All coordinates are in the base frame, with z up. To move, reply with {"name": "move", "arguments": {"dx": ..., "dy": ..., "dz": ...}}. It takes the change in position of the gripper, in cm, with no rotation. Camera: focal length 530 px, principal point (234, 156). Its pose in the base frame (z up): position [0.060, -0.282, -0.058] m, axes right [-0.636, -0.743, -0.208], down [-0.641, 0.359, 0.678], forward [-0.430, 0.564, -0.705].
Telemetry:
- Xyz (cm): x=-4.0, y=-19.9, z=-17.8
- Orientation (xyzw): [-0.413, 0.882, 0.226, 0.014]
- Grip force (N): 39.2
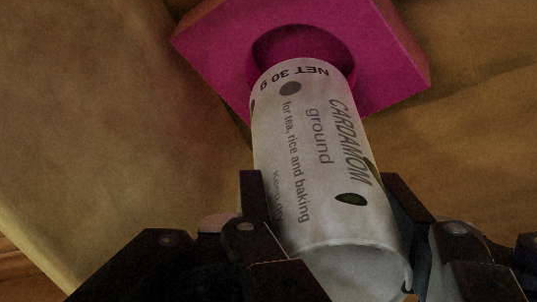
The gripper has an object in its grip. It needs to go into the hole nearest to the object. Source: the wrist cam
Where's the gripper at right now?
x=-4.0, y=-19.9, z=-17.8

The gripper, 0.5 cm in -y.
{"name": "move", "arguments": {"dx": 0.0, "dy": -0.5, "dz": 0.0}}
